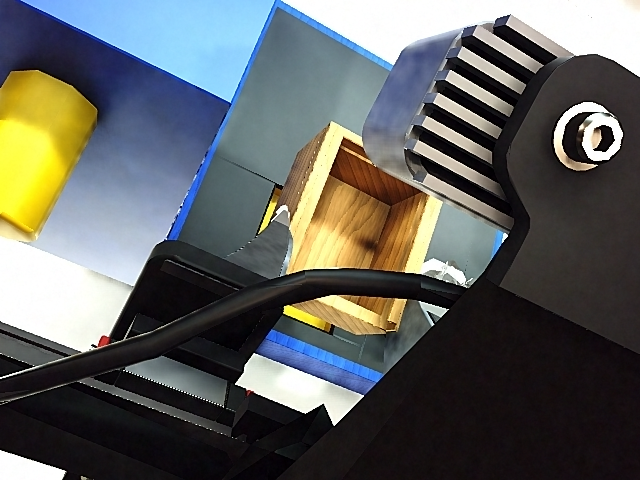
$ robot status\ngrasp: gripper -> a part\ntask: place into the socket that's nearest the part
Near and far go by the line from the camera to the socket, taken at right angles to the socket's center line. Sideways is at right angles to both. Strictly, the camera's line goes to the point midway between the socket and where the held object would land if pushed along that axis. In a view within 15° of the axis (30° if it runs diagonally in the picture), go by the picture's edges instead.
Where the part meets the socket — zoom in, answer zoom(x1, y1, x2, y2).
zoom(80, 110, 430, 460)
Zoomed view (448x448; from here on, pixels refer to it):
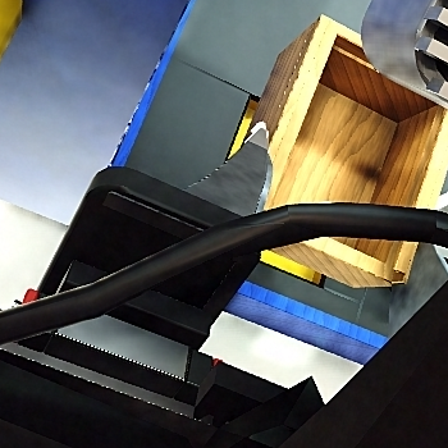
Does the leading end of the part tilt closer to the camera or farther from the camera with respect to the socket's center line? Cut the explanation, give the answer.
farther
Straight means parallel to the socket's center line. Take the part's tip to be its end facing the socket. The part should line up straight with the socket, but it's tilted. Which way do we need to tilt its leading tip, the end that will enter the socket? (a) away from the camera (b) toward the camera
b
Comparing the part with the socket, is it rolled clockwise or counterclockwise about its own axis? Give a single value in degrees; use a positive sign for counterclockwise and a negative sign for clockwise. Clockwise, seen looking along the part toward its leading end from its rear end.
-1
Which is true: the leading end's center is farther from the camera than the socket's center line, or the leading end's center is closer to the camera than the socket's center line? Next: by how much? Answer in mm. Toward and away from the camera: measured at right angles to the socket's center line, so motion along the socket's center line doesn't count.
closer, 16 mm
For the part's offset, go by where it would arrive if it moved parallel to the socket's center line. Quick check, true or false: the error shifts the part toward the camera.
True
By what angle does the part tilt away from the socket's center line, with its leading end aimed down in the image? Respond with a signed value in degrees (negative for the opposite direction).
-3
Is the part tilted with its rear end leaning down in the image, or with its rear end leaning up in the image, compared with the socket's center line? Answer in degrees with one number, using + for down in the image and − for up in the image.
3
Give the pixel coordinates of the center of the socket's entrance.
(286,189)
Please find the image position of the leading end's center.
(315,170)
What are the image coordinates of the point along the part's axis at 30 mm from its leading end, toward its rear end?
(359,151)
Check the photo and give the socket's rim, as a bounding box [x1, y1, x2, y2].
[197, 94, 364, 287]
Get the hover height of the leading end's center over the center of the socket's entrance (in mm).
60 mm
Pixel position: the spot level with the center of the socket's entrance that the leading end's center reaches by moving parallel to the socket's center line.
(249,209)
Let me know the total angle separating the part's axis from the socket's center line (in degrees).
5 degrees
